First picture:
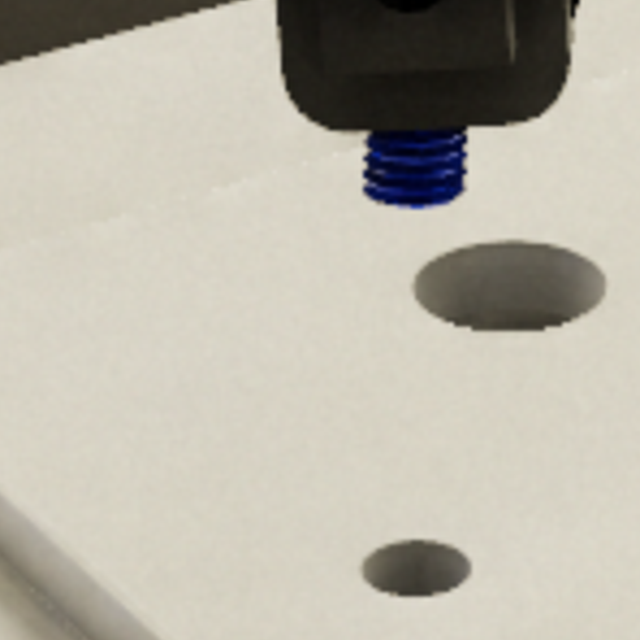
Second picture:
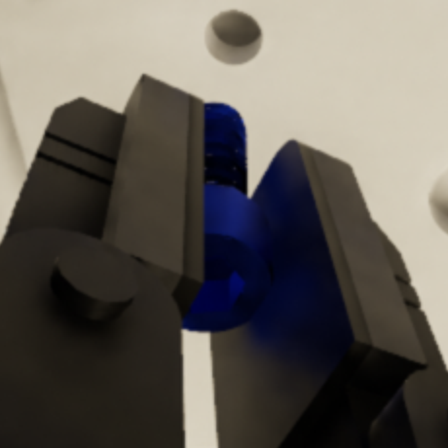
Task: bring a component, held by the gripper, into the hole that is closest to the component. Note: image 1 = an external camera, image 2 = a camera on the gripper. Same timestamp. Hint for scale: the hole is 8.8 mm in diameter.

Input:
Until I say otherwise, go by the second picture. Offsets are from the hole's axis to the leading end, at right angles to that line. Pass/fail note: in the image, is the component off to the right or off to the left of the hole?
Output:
Off to the right
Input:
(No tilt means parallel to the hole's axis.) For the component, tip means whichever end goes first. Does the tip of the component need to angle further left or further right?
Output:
Further right
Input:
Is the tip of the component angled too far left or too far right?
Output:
Too far left
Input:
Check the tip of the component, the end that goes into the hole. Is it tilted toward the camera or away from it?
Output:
Toward the camera
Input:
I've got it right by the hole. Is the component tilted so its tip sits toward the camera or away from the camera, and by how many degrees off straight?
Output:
Tip toward the camera, 5°
